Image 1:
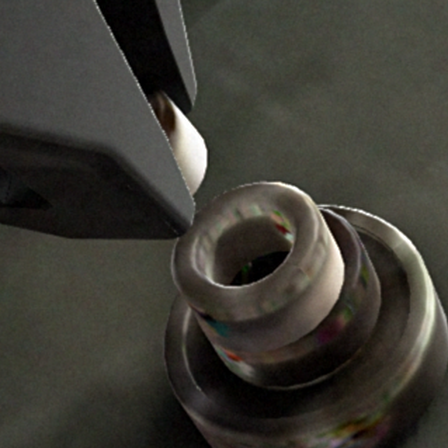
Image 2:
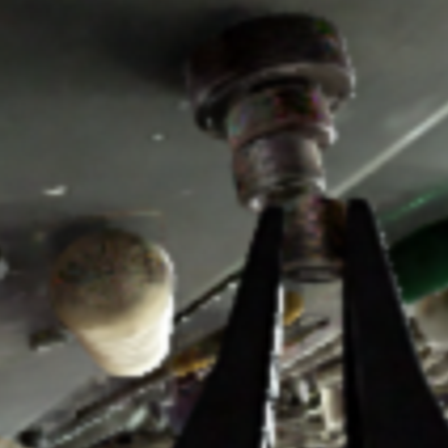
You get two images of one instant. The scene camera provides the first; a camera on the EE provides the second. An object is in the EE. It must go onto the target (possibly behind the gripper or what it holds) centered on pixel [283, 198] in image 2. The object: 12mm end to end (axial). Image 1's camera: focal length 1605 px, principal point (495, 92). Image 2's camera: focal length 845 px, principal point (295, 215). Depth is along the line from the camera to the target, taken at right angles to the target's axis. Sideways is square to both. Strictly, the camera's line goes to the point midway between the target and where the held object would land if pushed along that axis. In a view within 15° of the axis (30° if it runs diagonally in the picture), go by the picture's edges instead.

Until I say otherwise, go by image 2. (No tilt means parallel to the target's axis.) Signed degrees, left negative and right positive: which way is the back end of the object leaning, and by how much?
-14°

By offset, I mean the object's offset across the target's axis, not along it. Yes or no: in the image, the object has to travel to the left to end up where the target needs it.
Yes

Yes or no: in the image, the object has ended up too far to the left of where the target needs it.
No

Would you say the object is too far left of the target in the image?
No

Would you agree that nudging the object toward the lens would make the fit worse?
Yes
